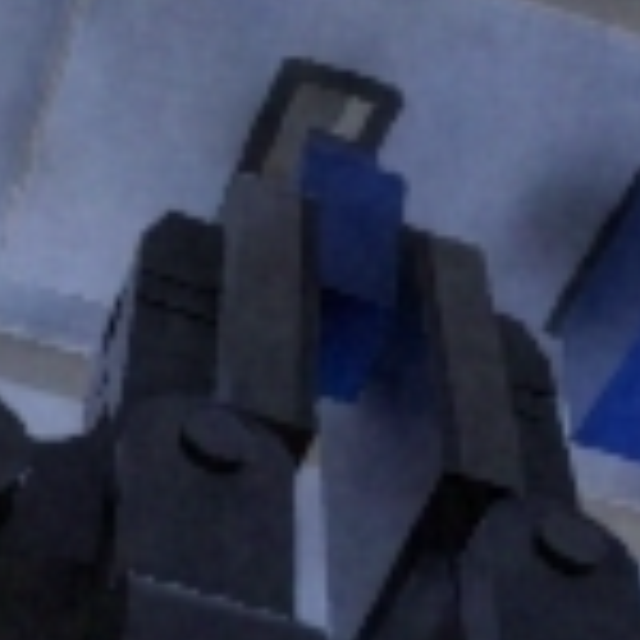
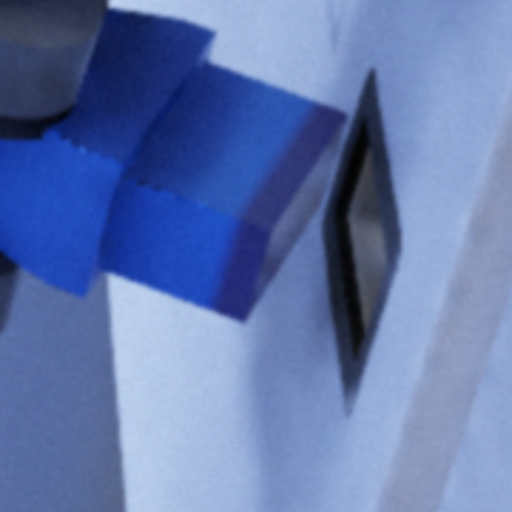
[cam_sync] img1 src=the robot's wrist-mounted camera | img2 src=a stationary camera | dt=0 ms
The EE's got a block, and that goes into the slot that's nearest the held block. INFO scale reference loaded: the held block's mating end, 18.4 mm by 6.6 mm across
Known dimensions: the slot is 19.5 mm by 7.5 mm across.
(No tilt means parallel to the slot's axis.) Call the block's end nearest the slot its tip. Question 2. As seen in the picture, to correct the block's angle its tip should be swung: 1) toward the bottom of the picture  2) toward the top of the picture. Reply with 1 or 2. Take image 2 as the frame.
2
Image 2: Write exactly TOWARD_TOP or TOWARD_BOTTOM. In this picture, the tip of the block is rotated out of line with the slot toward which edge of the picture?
TOWARD_BOTTOM
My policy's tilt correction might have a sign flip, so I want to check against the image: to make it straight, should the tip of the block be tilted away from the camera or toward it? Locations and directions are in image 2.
The tip should be tilted away from the camera.
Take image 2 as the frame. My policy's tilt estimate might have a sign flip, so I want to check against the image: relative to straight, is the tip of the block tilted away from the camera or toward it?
The tip is tilted toward the camera.
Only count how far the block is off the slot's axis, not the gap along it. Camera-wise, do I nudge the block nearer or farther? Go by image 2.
farther
